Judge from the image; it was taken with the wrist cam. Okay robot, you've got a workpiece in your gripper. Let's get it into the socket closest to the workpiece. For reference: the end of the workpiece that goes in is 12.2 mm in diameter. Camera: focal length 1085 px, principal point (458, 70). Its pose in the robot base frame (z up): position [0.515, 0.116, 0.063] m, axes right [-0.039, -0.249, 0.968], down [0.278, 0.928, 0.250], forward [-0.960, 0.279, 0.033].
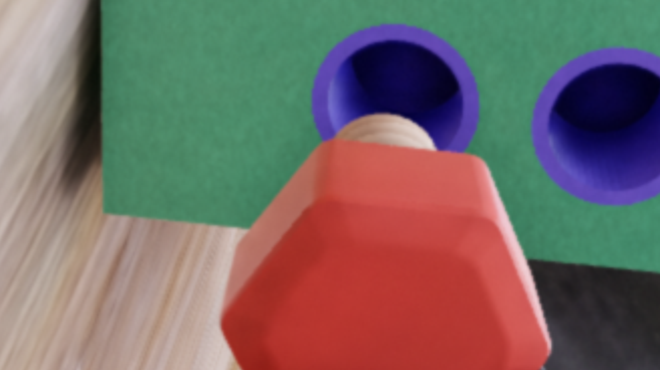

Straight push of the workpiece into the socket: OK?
No. Tilt the workpiece's back end 7° left, pivoting on its leading end. Then guide it straight in.
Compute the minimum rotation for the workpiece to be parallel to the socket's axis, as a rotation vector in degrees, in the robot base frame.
[0, 7, 0]
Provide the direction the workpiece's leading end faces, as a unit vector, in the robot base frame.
[-0.99, -0.02, -0.13]
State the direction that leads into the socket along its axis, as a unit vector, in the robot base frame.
[-1.00, -0.02, 0.00]
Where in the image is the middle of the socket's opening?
(395, 105)
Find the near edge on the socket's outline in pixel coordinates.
(414, 43)
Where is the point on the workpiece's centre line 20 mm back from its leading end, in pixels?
(384, 254)
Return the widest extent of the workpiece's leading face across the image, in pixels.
115
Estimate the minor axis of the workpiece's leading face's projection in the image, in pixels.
104
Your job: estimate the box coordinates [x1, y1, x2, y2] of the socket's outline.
[328, 40, 463, 168]
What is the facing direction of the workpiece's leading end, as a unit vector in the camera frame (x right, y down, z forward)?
[-0.08, -0.33, 0.94]
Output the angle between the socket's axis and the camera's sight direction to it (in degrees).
20
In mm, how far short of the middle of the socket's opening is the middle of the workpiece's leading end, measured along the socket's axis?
18.7 mm
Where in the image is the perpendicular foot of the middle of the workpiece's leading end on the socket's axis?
(377, 163)
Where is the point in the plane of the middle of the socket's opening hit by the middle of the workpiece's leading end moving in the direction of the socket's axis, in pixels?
(398, 105)
